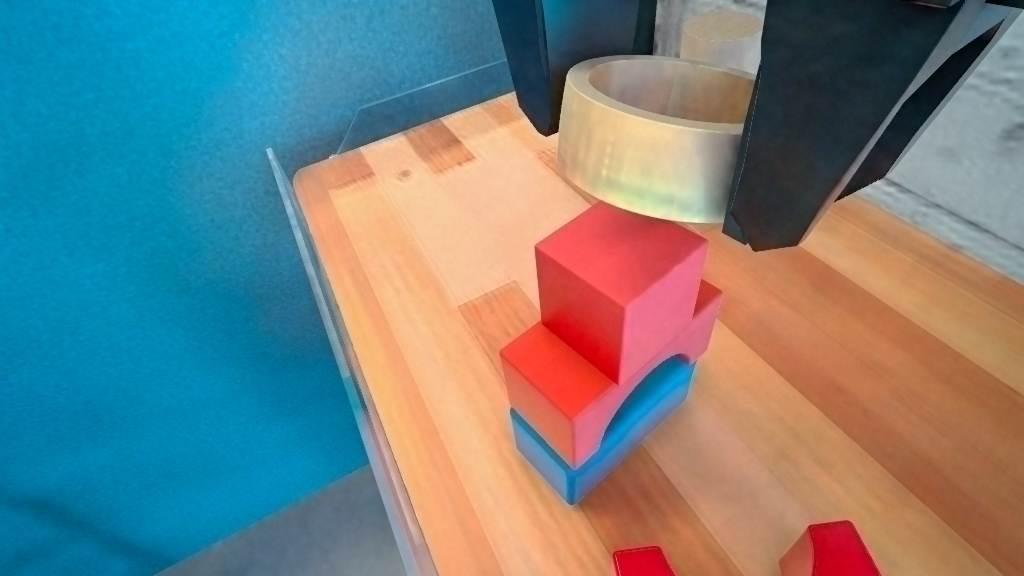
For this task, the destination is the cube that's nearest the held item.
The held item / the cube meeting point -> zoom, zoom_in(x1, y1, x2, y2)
zoom_in(330, 60, 810, 540)
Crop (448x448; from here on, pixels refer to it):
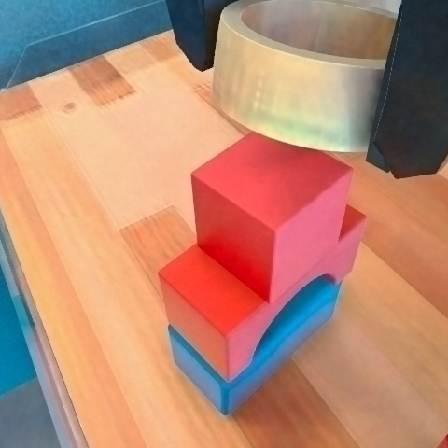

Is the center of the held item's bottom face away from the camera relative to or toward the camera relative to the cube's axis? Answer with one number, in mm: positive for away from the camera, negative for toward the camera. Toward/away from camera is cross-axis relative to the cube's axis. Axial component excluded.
-6.1

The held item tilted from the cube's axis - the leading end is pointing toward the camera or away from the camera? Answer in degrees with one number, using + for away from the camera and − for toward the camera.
-10.6

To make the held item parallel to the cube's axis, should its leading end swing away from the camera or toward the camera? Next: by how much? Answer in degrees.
10.6° away
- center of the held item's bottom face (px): (311, 100)
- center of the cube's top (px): (270, 169)
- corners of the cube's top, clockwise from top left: (188, 172), (265, 119), (356, 166), (275, 231)
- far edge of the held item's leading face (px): (308, 64)
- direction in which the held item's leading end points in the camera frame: [-0.07, 0.78, 0.62]
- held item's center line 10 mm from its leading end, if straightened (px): (316, 54)
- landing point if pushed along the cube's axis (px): (301, 187)
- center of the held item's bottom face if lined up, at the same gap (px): (273, 83)
